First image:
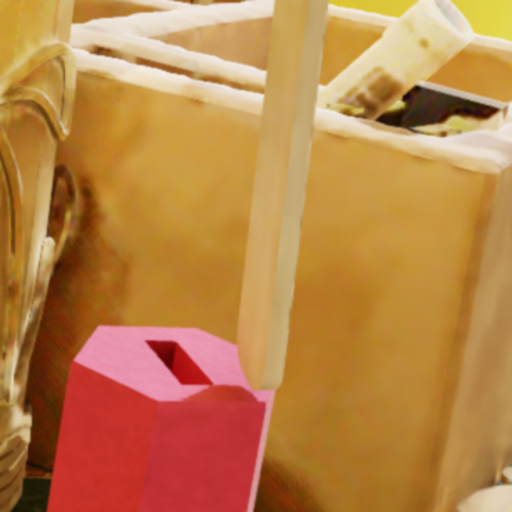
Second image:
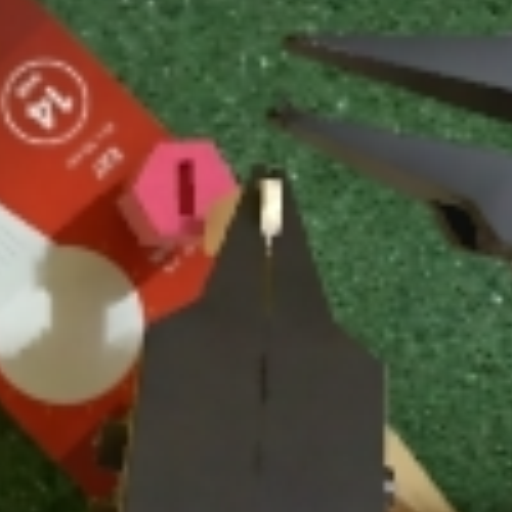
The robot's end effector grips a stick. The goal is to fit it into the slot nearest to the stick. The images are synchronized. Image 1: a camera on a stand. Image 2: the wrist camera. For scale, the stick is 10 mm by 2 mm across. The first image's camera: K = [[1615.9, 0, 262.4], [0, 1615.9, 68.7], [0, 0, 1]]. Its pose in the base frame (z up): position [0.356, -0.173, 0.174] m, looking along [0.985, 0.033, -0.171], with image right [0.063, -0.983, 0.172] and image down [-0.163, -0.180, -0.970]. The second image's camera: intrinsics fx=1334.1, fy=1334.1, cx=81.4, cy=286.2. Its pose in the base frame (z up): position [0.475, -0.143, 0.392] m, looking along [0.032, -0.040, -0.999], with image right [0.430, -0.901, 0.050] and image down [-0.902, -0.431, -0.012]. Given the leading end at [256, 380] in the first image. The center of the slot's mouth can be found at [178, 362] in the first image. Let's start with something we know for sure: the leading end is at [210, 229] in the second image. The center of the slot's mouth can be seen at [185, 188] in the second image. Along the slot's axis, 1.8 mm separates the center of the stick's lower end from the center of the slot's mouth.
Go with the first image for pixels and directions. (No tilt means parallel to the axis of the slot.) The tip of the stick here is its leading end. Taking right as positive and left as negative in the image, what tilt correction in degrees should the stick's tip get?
-3°

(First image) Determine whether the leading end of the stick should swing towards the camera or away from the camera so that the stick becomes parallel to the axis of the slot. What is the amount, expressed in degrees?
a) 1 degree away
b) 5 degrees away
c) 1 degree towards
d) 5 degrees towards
d

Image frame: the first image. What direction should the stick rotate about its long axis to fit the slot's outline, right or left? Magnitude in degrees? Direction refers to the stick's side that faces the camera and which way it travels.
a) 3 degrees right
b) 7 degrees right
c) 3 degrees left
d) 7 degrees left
b

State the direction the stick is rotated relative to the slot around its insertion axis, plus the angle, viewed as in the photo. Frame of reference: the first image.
clockwise, 7°

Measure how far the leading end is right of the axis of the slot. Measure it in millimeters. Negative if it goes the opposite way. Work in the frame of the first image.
8

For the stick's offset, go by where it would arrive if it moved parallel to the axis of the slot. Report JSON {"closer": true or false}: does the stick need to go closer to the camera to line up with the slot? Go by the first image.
{"closer": false}
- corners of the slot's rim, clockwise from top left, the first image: [144, 340], [175, 340], [215, 385], [181, 384]
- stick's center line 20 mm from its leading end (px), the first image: [279, 185]
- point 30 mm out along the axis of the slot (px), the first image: [228, 73]
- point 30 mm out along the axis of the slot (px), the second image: [206, 174]
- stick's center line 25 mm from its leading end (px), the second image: [217, 228]
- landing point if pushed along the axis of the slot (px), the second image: [208, 229]
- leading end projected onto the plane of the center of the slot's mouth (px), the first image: [253, 397]

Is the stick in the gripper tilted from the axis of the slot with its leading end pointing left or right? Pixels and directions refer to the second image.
right

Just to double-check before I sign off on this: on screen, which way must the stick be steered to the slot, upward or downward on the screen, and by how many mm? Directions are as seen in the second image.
Upward, 9 mm

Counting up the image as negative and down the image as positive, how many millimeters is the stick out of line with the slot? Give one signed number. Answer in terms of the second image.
+9 mm
